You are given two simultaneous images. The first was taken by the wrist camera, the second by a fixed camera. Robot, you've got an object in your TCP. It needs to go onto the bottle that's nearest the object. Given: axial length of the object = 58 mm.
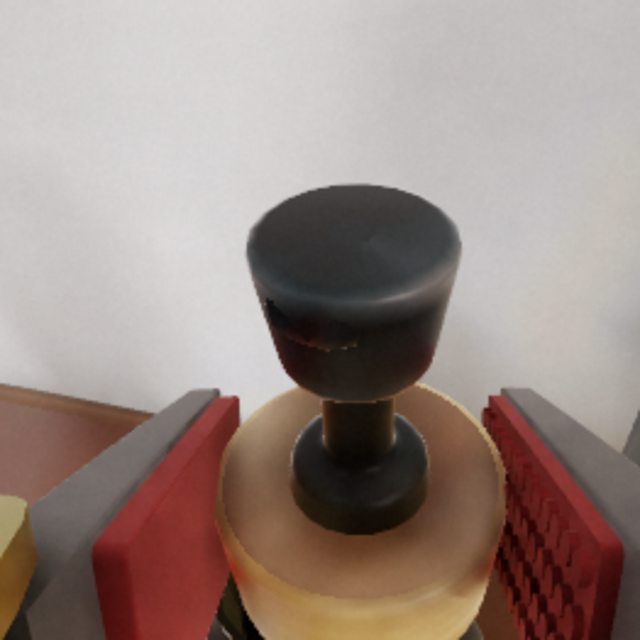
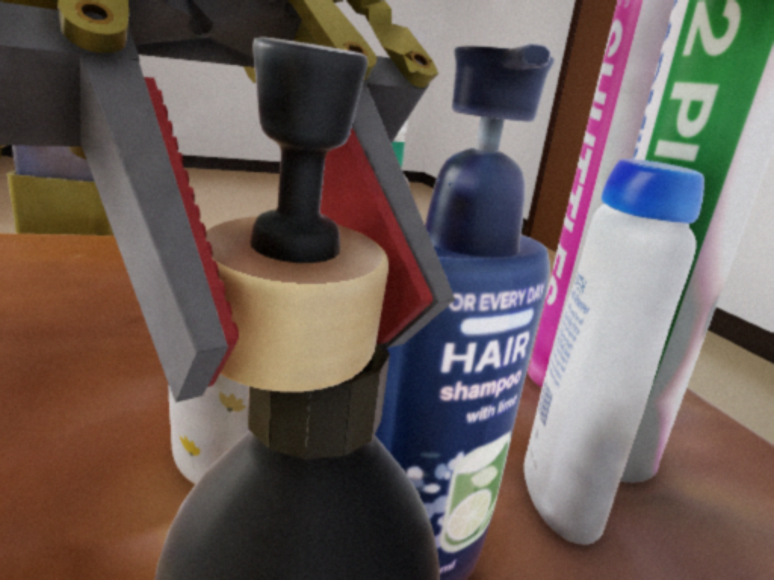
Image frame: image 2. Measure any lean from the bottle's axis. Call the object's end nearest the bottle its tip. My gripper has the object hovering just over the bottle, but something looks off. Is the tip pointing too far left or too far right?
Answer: Too far left.
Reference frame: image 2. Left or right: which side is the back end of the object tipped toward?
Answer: Right
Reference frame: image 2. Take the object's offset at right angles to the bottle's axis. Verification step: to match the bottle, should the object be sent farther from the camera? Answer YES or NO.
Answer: YES
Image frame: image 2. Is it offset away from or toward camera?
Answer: Toward
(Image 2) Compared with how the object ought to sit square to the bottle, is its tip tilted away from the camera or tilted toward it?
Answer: Away from the camera
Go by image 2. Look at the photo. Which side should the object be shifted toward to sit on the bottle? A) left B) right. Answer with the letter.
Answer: B
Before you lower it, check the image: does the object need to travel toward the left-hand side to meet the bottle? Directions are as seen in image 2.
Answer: No
